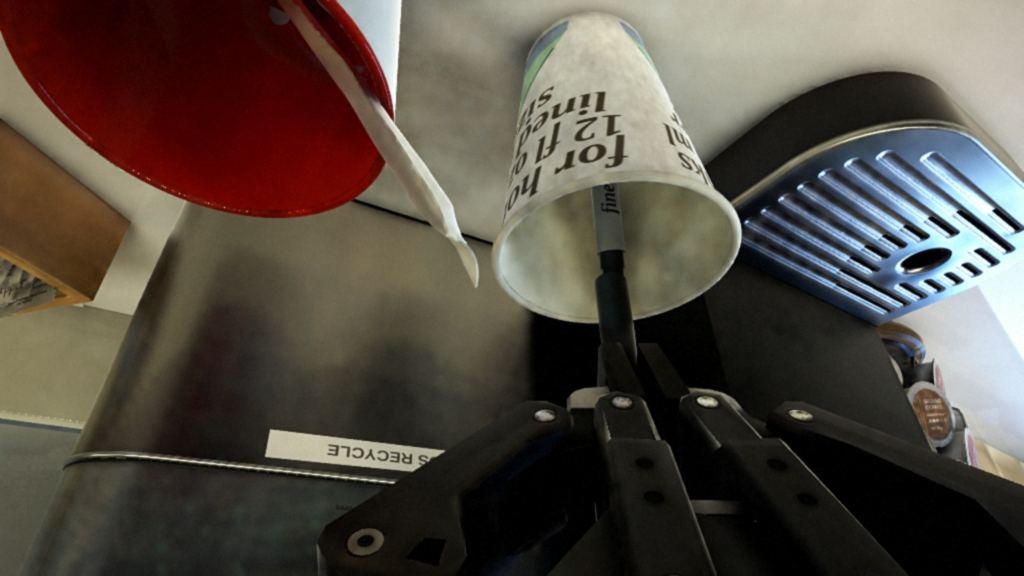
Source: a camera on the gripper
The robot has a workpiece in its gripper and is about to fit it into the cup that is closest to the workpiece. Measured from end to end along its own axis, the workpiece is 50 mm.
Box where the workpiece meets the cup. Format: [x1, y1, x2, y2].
[430, 40, 800, 410]
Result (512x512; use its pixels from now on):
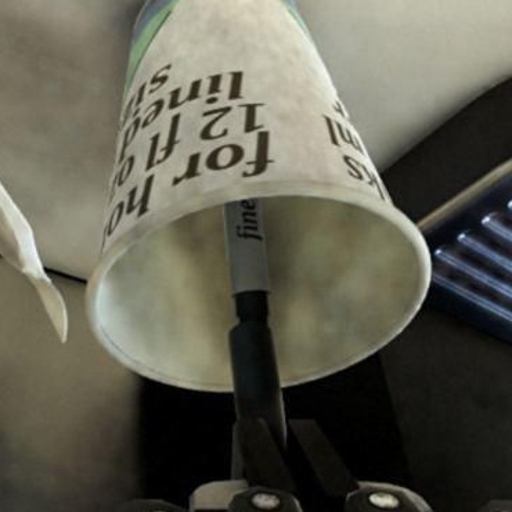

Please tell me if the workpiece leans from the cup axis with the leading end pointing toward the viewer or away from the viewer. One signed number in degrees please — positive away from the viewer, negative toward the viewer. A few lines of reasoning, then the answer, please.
If it were straight, the workpiece would be seen about 57° from end-on
It's seen about 48° from end-on
Its back end leans 57 - 48 = 9° toward the viewer, so its leading end points away from the viewer
So: 9

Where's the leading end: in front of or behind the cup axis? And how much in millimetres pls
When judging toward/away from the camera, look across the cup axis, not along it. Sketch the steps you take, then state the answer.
Leading end at [249, 336], cup at [253, 310]
Gap along the axis ≈ 4.1 mm
Pushed straight in, it lands at [248, 323]
Its miss has a component of 12.0 px away from the viewer
Scale that way ≈ 2.13 px/mm
Offset = 12.0 / 2.13 = 5.6 mm
So: 5.6 mm behind
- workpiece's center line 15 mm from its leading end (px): [256, 379]
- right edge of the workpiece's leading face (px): [272, 332]
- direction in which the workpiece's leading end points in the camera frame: [0.02, -0.75, 0.66]
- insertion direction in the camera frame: [-0.01, -0.83, 0.55]
